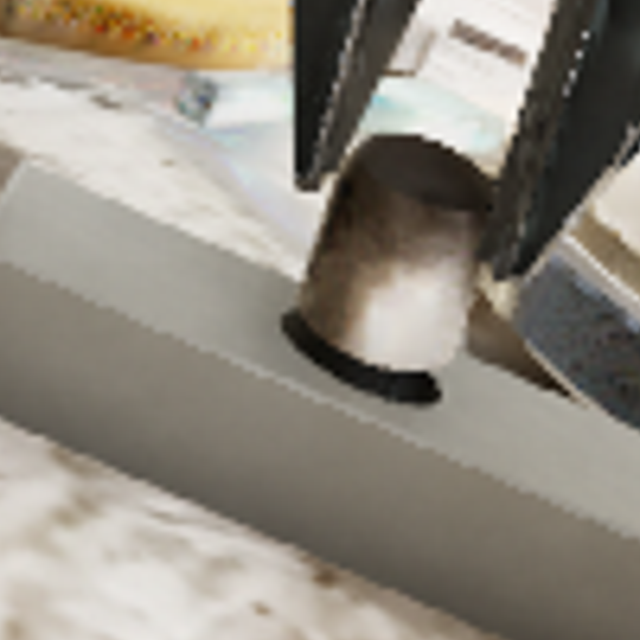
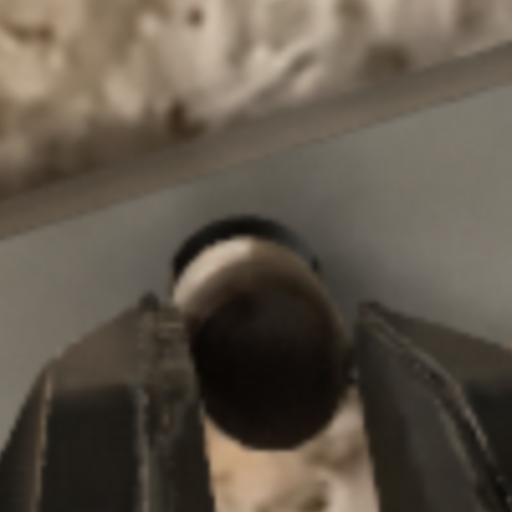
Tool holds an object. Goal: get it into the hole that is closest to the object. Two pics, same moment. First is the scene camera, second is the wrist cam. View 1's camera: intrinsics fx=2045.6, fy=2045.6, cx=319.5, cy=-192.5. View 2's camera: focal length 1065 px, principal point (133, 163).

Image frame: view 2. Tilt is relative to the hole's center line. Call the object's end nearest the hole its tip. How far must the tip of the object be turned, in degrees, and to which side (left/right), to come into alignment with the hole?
4 degrees, right
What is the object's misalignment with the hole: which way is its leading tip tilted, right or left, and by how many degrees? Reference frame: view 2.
Left, 4 degrees
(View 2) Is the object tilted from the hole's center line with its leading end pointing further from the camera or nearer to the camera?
Further
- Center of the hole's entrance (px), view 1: (360, 355)
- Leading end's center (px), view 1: (376, 319)
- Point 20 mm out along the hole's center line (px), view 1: (446, 172)
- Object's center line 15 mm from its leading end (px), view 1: (423, 184)
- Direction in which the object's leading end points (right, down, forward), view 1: [-0.29, 0.93, 0.24]
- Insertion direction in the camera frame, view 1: [-0.41, 0.91, 0.09]
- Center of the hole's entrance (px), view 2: (247, 295)
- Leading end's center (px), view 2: (249, 317)
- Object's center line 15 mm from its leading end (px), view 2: (264, 362)
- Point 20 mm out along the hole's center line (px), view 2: (251, 390)
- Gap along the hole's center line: 3.6 mm
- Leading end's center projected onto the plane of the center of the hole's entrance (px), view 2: (248, 302)
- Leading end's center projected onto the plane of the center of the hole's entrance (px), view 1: (361, 352)
